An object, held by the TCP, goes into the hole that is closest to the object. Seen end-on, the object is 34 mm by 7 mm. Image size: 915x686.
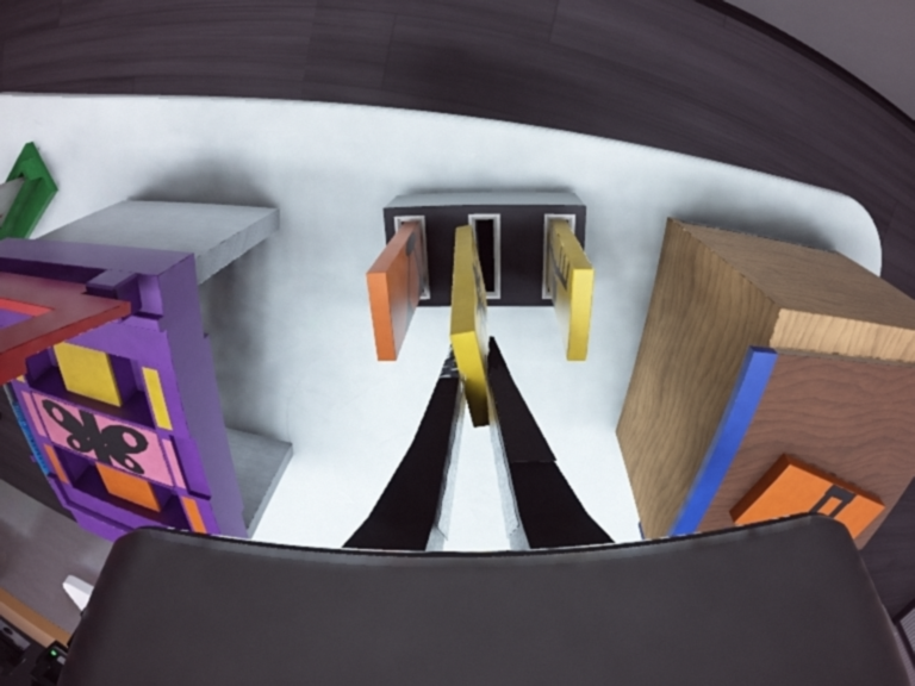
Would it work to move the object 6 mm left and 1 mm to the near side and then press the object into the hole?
Not yet. That move goes the wrong way. Swing the object's tail end 4 degrees left and 3 degrees to the near side, pivoting on its leading end. Twist it 9 degrees clockwise, as seen from its tail end. Shift the object 6 mm right and 1 mm to the near side. Then push it straight in.
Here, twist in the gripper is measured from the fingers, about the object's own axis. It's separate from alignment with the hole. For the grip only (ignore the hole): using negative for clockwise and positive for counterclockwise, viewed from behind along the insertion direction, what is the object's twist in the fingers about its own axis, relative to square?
10°
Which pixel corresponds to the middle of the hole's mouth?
(485, 257)
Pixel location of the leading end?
(471, 260)
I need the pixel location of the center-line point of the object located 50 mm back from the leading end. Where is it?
(472, 313)
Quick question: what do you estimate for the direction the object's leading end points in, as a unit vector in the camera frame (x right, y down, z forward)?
[0.02, -0.53, 0.85]
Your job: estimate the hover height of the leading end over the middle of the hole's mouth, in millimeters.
5 mm
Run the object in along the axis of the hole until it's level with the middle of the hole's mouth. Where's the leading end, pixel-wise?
(471, 257)
